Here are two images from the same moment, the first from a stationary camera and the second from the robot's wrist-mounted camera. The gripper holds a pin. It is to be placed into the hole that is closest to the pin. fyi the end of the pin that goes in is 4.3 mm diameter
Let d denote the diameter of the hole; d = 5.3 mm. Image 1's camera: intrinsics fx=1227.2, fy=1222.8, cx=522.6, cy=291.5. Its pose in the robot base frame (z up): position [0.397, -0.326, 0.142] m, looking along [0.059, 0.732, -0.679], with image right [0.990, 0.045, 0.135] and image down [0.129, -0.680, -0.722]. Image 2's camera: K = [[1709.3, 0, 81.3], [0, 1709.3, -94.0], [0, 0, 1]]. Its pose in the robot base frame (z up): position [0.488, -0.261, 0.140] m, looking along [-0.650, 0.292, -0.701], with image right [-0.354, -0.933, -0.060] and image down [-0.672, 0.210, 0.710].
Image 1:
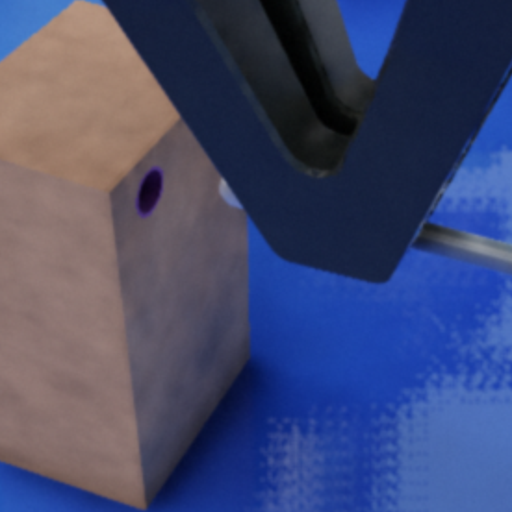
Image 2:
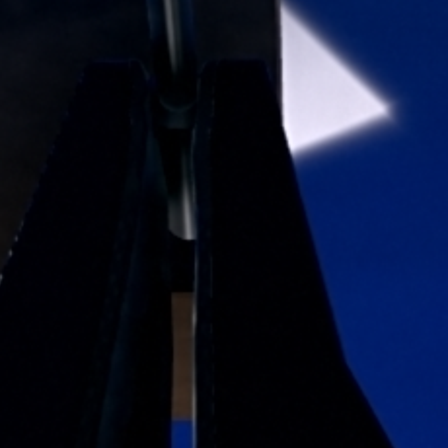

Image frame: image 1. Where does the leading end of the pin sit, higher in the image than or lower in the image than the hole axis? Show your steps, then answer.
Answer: Leading end at (223, 183), hole at (150, 191)
Gap along the axis ≈ 9.5 mm
Pushed straight in, it lands at (145, 159)
Its miss has a component of 29.5 px toward the top of the picture
Scale that way ≈ 8.9 px/mm
Offset = 29.5 / 8.9 = 3.3 mm
Final answer: higher
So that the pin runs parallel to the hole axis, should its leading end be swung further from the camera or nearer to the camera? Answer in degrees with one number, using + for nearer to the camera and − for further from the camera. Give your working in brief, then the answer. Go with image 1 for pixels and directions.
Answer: If it were straight, the pin would be seen about 68° from end-on
It's seen about 65° from end-on
Its tail end leans 68 - 65 = 3° nearer to the camera, so its leading end points further from the camera
Final answer: +3
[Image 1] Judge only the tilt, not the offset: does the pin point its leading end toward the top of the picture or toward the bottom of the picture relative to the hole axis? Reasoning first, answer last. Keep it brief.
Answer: Leading end at (223, 183)
30 mm back along its center line: (482, 252)
If it were straight, that would be at (482, 262)
The difference has a component of 9.4 px toward the top of the picture
At about 9.41 px/mm, that's 9.4 / 9.41 = 1.0 mm
Its tail end leans asin(1.0 / 30) = 2° that way, so its leading end points toward the bottom of the picture
Final answer: down
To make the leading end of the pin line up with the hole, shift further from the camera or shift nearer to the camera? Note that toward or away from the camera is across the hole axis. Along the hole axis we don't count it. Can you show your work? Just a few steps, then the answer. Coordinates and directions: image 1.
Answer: Image 1: leading end at (223, 183), hole at (150, 191)
Image 2: leading end at (191, 226), hole at (194, 240)
Let g be the gap along the axis, d the offset away from image 1's camera, and s the offset downward in image 1
s ≈ -3.3 mm
In image 1 it looks 7.1 mm out along the axis: 0.91 g + 0.41 d + 0.01 s = 7.1
In image 2 it looks -0.1 mm across the axis (right is positive): -0.65 d + 0.76 s = -0.1
Solving: g = 9.5 mm, d = -3.7 mm
Final answer: further
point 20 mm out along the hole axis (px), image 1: (313, 242)
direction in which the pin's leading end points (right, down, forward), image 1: [-0.95, -0.26, 0.18]
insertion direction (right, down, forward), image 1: [-0.95, -0.29, 0.12]
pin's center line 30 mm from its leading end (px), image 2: (170, 14)
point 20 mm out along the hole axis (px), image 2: (178, 105)
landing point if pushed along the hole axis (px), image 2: (198, 286)
